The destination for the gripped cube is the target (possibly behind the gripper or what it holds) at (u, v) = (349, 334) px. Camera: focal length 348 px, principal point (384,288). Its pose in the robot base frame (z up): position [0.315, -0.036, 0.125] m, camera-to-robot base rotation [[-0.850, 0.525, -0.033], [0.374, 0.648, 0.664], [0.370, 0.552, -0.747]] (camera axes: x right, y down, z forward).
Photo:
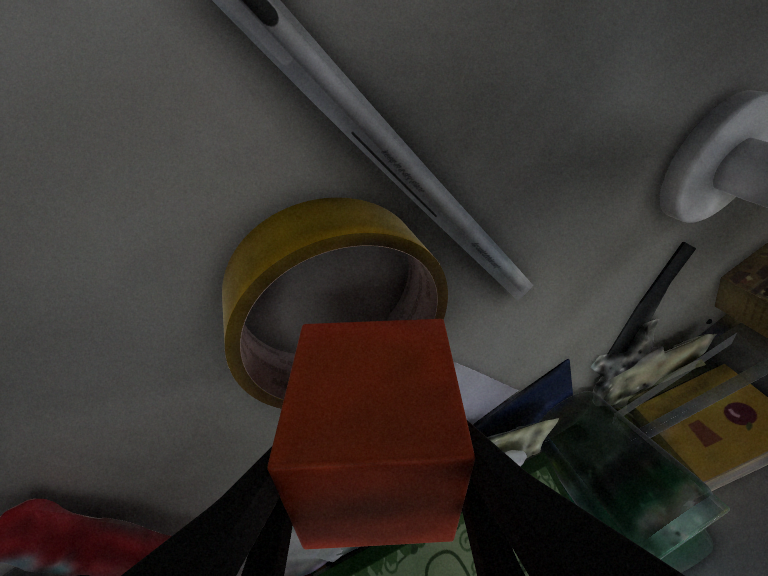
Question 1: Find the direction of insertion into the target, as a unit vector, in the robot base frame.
[0.00, 0.00, -1.00]
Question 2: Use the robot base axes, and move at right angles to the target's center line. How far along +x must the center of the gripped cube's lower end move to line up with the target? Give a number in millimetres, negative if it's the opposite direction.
2
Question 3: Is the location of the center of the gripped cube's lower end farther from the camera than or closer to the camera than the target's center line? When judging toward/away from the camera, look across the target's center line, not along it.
Farther
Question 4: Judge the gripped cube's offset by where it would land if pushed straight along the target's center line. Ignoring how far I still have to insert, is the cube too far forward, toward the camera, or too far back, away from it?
It's too far back.
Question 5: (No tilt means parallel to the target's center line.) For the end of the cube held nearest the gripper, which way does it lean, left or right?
left
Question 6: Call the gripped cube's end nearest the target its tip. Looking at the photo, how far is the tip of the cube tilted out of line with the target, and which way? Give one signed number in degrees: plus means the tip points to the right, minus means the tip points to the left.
18.7°
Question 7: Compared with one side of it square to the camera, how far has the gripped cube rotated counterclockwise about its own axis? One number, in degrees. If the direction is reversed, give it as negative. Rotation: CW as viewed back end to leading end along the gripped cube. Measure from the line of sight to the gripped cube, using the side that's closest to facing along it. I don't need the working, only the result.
0.7
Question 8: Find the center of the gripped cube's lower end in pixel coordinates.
(375,368)
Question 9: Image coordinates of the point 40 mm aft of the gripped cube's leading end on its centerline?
(378,476)
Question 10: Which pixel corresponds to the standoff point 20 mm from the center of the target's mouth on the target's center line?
(366,372)
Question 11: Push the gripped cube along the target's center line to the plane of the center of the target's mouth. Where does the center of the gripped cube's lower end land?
(365,348)
